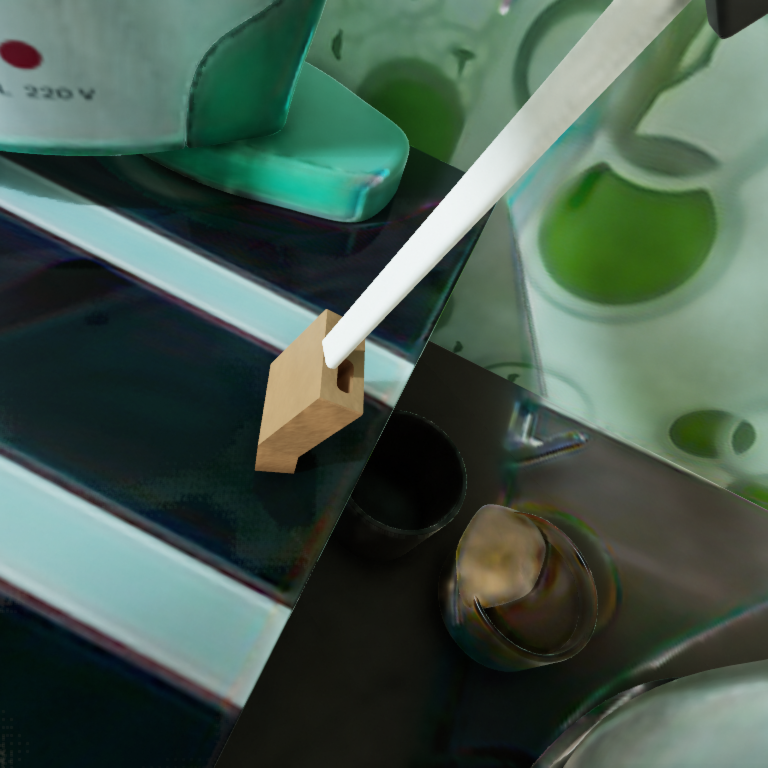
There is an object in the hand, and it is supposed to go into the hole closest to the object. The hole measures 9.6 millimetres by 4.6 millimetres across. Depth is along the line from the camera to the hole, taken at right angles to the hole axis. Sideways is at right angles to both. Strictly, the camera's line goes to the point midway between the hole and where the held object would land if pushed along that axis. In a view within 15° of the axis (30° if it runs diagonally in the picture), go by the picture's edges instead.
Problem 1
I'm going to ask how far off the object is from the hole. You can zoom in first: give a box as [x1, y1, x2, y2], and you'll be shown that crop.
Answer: [260, 280, 410, 430]
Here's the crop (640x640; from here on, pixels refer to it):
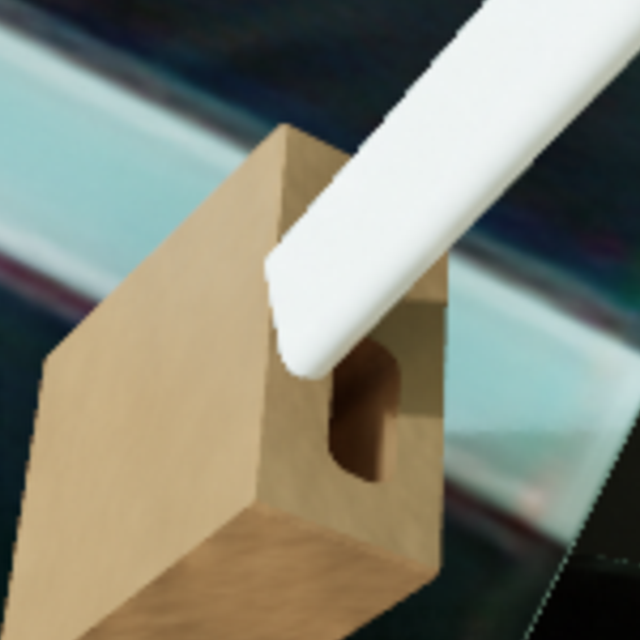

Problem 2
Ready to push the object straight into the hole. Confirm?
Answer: No. Swing the object's back end 5° toward the bottom of the picture and 3° to the far side, pivoting on its leading end. Turn it 14° clockwise, as seen from its back end. Shift the object 6.3 mm toward the bottom of the picture and 1.9 mm to the far side. Then push it straight in.
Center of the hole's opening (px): (364, 406)
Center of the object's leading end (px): (297, 314)
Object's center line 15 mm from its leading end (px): (437, 160)
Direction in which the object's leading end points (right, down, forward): [-0.54, 0.46, 0.70]
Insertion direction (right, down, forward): [-0.62, 0.43, 0.66]
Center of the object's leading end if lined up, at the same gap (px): (389, 387)
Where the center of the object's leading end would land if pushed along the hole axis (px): (274, 334)
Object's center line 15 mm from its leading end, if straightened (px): (460, 173)
